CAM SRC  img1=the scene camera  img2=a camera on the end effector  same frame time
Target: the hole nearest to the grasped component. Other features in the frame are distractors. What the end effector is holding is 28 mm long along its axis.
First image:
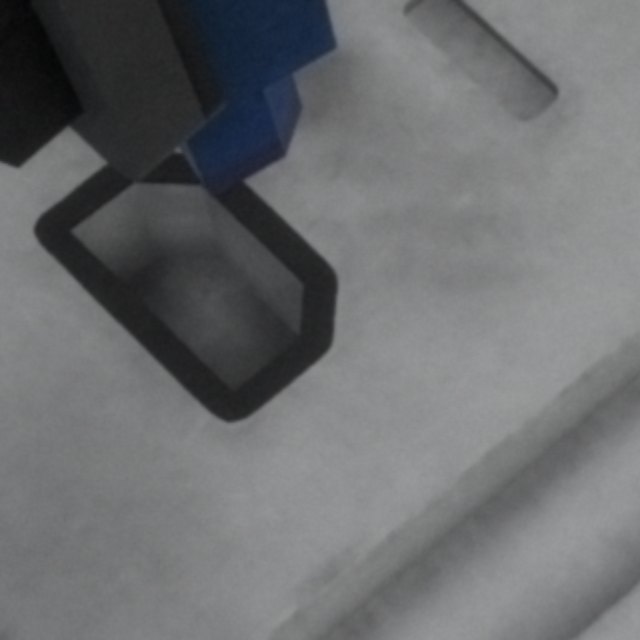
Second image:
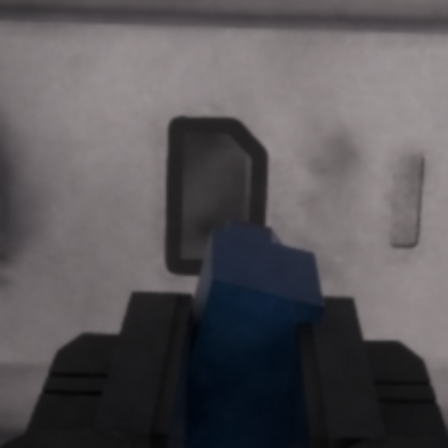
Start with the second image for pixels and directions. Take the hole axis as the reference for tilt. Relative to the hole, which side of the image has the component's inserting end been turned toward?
Right
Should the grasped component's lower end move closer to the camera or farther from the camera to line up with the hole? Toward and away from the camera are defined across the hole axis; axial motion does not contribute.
closer
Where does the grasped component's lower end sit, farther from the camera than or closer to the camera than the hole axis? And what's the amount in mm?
farther, 4 mm
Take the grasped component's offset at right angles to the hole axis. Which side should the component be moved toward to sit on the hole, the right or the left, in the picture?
left
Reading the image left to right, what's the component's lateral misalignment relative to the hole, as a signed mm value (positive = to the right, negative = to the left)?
+2 mm
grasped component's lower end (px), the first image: [202, 70]
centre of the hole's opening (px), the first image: [200, 269]
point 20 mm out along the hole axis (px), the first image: [159, 120]
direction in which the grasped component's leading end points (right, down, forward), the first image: [0.11, 0.35, 0.93]
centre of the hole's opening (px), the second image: [216, 197]
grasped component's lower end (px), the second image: [243, 290]
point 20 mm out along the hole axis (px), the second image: [223, 243]
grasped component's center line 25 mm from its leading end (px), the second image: [241, 373]
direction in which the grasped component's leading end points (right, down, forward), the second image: [-0.02, -0.20, 0.98]
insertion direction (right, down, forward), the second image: [-0.09, -0.21, 0.97]
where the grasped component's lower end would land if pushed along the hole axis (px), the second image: [231, 221]
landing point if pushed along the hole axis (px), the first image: [254, 280]
